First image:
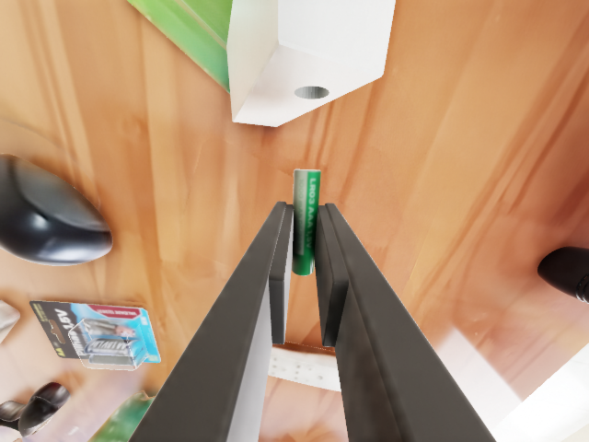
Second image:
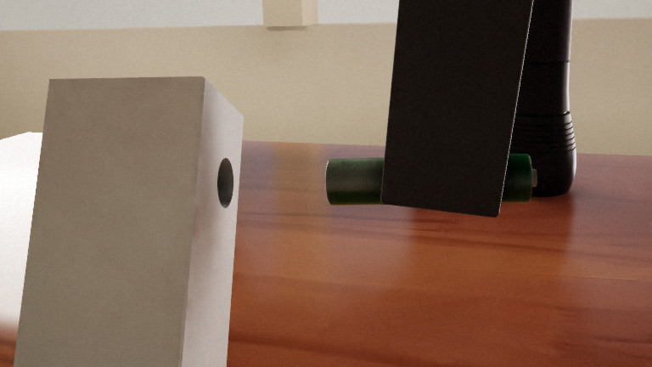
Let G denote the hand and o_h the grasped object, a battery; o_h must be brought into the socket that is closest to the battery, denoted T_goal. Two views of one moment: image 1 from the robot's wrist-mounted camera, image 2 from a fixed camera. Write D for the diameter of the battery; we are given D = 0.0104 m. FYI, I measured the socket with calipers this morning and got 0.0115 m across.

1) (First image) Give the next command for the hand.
It's lined up and straight, so guide it straight in.
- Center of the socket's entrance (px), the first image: (311, 93)
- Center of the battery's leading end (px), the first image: (307, 169)
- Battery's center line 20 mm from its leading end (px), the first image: (304, 220)
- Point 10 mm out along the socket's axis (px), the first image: (309, 127)
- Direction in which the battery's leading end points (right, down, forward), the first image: [0.03, -0.95, -0.30]
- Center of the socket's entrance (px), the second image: (225, 183)
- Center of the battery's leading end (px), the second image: (329, 182)
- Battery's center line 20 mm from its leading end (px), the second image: (419, 180)
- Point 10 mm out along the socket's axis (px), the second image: (267, 183)
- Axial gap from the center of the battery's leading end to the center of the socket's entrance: 24.2 mm
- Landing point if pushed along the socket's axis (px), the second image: (225, 181)
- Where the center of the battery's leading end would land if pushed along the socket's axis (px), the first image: (311, 92)
